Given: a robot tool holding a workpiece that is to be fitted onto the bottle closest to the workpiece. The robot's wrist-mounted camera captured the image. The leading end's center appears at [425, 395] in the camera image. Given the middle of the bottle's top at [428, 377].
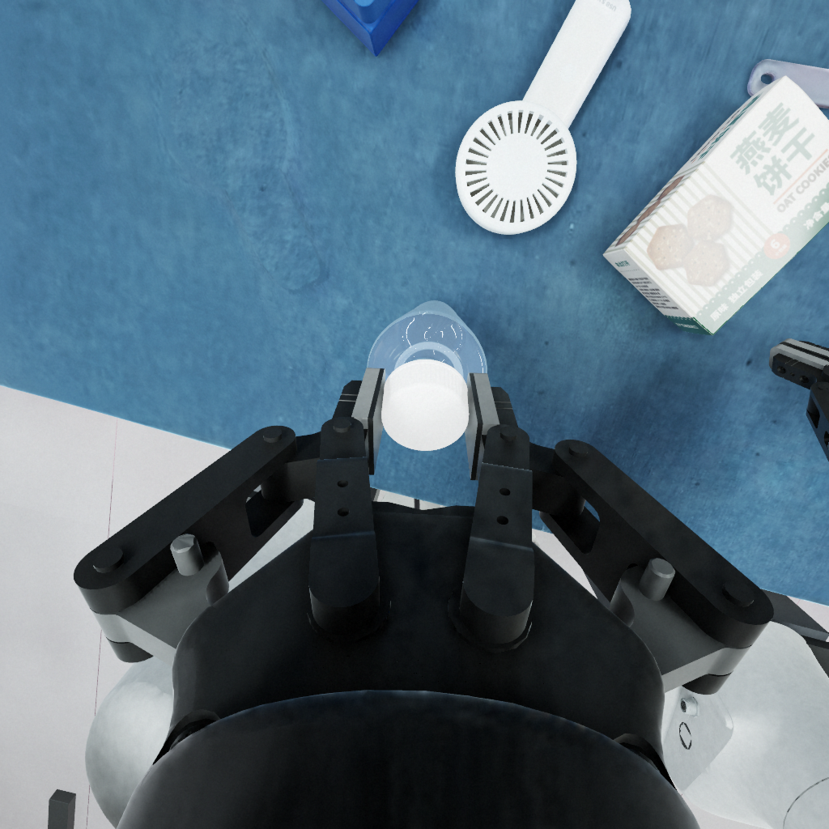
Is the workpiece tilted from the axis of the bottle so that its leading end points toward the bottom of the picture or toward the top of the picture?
Up
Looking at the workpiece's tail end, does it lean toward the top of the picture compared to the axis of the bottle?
No
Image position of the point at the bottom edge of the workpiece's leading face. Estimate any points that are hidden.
[425, 427]
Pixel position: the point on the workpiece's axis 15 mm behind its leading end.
[424, 420]
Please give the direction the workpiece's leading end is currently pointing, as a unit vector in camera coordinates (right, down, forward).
[0.03, -0.63, 0.78]
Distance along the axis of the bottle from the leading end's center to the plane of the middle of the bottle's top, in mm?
Can't tell exactly from nearly end-on: about 17 to 38 mm. A side view would settle it.
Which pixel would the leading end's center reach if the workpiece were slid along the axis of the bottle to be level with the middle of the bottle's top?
[427, 378]
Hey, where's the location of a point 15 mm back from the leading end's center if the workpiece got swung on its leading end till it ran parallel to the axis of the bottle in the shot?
[424, 404]
